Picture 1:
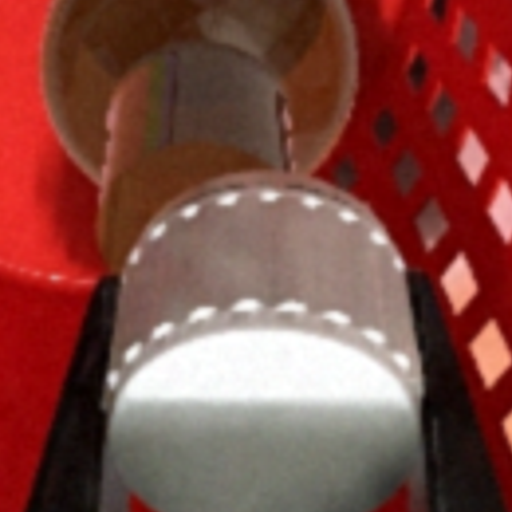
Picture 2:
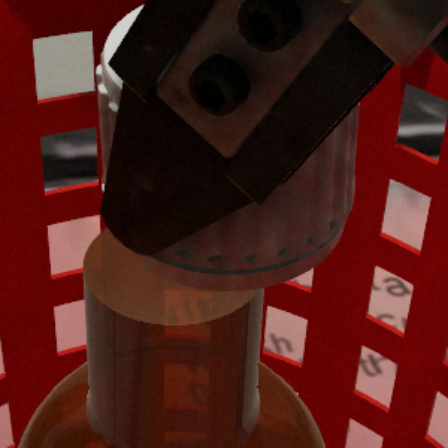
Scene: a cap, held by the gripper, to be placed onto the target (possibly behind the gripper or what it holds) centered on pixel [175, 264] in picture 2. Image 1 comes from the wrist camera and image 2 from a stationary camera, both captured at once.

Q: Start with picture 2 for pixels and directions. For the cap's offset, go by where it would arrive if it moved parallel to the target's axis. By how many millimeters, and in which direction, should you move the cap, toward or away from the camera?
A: 4.1 mm toward the camera
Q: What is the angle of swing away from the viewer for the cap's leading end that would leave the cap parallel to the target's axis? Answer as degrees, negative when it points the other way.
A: -3
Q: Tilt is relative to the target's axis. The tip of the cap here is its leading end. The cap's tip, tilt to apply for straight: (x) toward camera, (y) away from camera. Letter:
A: x
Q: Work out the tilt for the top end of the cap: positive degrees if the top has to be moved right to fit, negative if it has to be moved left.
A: +2°
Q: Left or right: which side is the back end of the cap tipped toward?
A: Left
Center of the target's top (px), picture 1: [199, 232]
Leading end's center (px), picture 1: [265, 283]
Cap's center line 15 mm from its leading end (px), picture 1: [264, 374]
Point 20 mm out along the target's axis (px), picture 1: [200, 347]
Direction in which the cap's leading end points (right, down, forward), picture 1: [0.03, -0.64, 0.77]
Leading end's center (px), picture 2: [229, 213]
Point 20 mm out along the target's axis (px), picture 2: [176, 138]
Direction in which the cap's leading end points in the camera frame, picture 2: [-0.05, 0.74, 0.67]
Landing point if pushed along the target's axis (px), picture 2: [228, 246]
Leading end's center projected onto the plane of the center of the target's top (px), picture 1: [262, 254]
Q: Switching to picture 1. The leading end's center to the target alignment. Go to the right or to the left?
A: Left
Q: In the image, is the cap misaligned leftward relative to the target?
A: No
